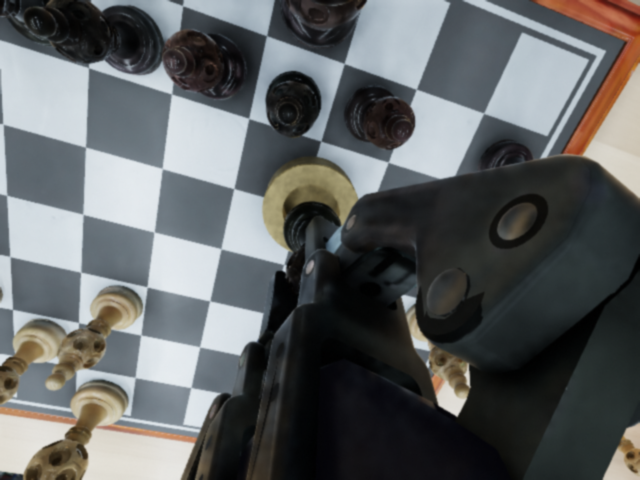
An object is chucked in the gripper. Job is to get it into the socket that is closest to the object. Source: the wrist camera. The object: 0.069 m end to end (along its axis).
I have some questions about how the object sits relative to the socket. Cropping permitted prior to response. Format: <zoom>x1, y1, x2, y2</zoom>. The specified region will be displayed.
<zoom>240, 140, 370, 270</zoom>
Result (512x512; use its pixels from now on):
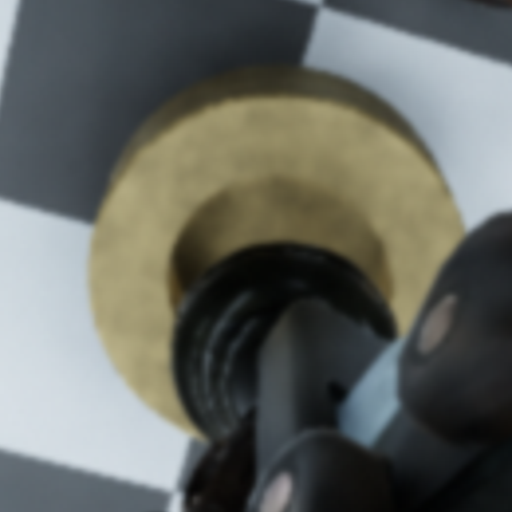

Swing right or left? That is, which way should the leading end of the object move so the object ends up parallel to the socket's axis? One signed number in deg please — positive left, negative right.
1.1

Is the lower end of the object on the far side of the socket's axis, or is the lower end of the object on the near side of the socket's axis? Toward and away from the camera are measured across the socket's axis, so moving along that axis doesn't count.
Far side
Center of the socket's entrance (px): [280, 286]
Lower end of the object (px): [287, 346]
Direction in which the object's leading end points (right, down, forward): [-0.03, -0.42, 0.91]
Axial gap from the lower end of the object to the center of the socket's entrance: 15 mm
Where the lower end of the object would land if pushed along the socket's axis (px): [284, 303]
